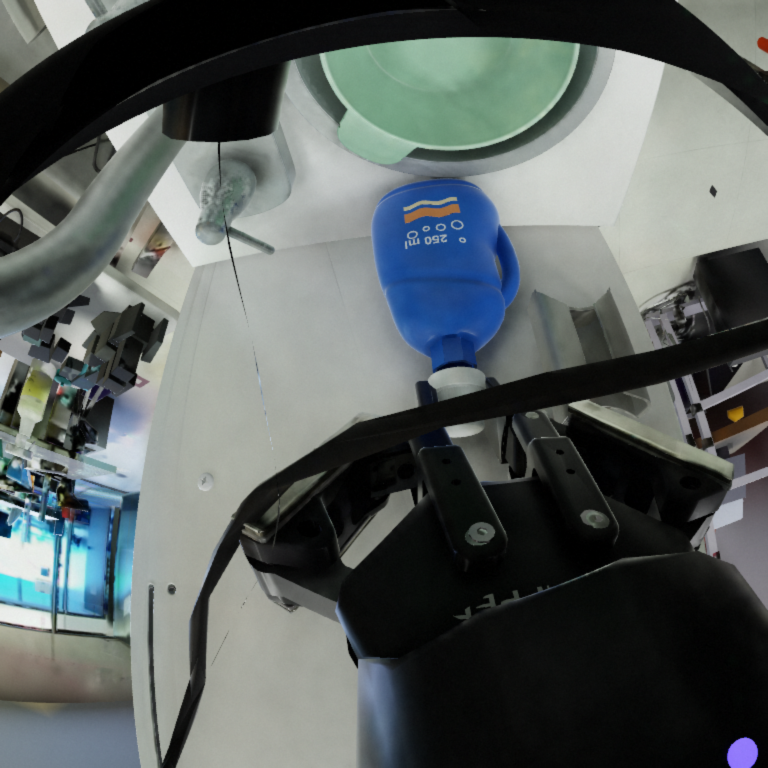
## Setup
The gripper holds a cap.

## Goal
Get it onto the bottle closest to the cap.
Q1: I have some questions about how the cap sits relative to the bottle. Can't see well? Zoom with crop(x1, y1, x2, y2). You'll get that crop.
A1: crop(400, 340, 520, 460)
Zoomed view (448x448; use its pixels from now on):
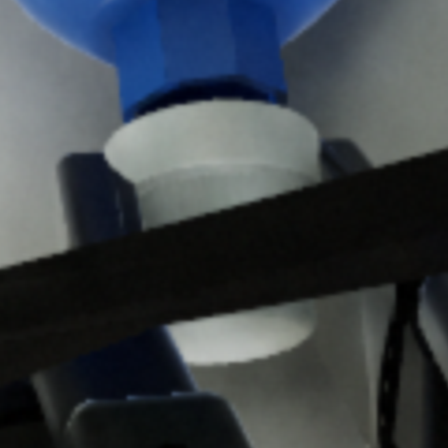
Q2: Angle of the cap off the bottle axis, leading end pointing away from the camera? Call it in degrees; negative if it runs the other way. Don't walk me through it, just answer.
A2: -3
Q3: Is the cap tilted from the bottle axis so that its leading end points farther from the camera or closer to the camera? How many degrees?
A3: 3° closer
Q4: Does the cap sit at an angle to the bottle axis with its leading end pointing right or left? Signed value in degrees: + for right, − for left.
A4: 1
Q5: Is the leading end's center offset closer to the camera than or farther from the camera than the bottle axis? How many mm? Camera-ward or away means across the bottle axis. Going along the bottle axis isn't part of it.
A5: 4.0 mm farther
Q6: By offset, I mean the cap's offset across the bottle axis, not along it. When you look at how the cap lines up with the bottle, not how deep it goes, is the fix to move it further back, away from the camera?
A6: No
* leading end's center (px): (210, 145)
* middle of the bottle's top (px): (205, 118)
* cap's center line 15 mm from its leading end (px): (224, 267)
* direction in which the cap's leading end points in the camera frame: [-0.03, -0.91, 0.41]
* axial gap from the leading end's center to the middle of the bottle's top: 1.5 mm
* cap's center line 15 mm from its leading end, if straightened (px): (225, 265)
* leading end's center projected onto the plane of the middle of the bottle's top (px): (209, 134)
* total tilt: 3°
